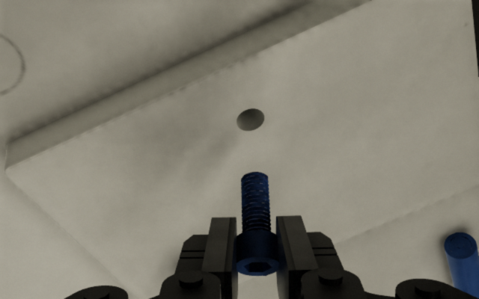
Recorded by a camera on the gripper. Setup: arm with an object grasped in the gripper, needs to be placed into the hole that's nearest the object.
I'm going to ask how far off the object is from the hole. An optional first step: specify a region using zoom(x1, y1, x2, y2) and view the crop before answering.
zoom(160, 80, 360, 280)
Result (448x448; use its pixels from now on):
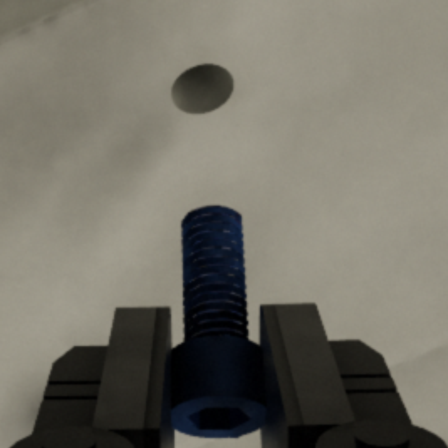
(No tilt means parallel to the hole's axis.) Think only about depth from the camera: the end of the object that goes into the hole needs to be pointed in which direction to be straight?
Away from the camera
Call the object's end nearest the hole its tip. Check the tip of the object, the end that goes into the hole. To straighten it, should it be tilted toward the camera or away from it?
Away from it
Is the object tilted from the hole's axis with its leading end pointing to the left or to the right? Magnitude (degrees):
Right, 14.2°
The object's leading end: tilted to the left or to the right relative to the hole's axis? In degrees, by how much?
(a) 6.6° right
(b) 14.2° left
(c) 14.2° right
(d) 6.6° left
c
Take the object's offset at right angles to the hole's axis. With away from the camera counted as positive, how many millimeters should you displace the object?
-4.0 mm
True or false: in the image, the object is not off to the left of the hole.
False
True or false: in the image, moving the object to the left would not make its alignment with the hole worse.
False
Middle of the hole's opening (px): x=202, y=89
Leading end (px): x=211, y=219
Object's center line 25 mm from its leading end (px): x=217, y=391
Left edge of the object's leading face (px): x=181, y=223
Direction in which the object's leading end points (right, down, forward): [-0.01, -0.81, 0.58]
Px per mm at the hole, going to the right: 7.0
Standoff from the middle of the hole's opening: 20.6 mm
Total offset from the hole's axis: 6.3 mm
